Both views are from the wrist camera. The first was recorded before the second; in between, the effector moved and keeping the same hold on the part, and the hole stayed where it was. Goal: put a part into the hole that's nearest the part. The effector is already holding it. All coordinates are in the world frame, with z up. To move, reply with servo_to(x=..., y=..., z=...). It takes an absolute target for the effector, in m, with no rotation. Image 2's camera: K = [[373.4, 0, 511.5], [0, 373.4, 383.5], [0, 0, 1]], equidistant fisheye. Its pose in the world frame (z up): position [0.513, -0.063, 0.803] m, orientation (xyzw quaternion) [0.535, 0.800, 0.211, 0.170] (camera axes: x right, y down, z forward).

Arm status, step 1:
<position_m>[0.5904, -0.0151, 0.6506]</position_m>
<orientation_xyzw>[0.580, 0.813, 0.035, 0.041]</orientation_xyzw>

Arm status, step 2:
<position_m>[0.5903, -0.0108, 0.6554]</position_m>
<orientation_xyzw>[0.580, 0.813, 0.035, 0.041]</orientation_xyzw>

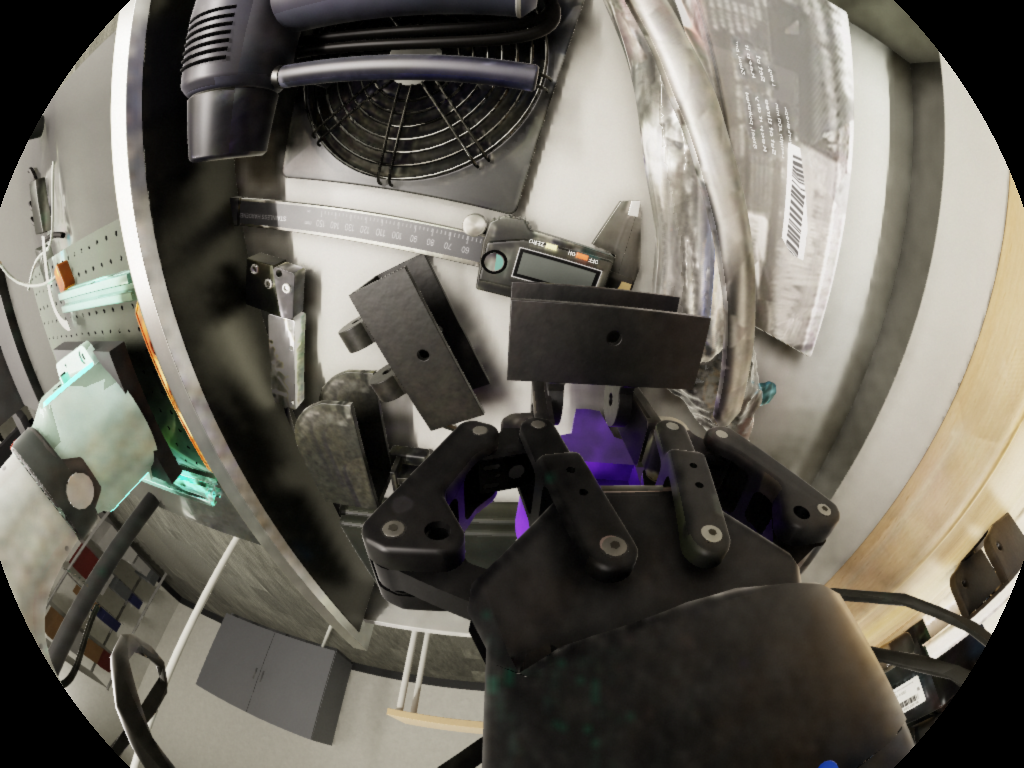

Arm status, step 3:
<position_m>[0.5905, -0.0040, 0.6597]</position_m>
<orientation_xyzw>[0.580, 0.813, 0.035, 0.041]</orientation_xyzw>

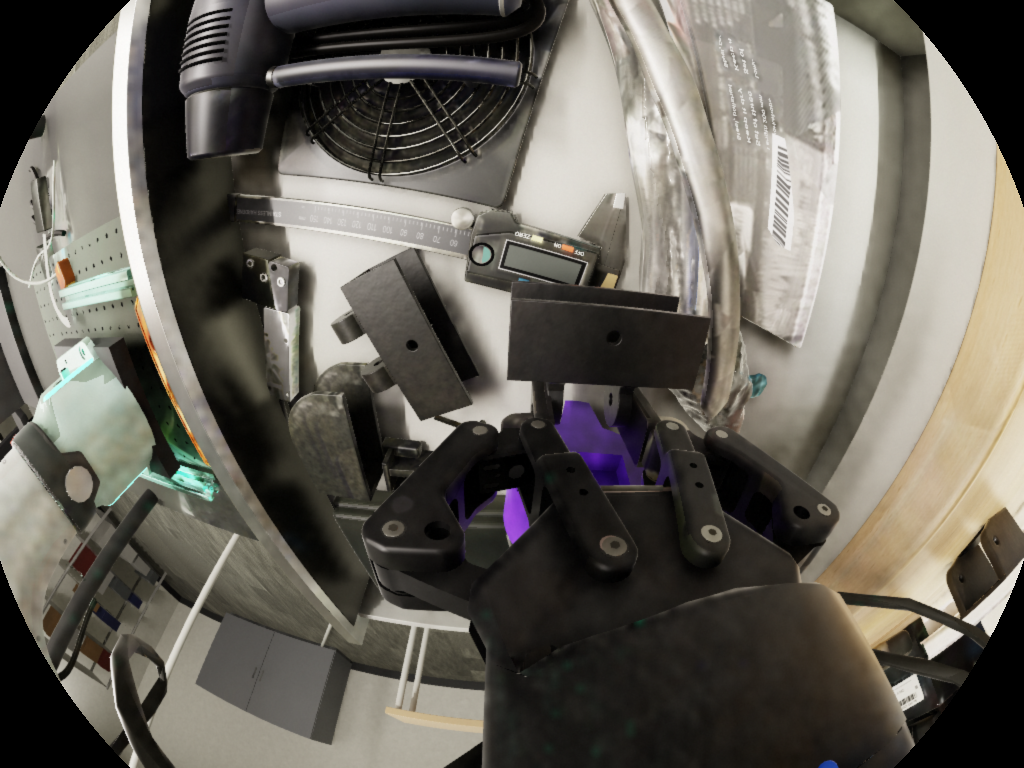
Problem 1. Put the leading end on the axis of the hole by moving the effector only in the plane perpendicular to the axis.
servo_to(x=0.5885, y=0.0030, z=0.6698)
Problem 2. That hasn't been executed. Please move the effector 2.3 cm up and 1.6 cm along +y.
servo_to(x=0.5905, y=0.0120, z=0.6827)
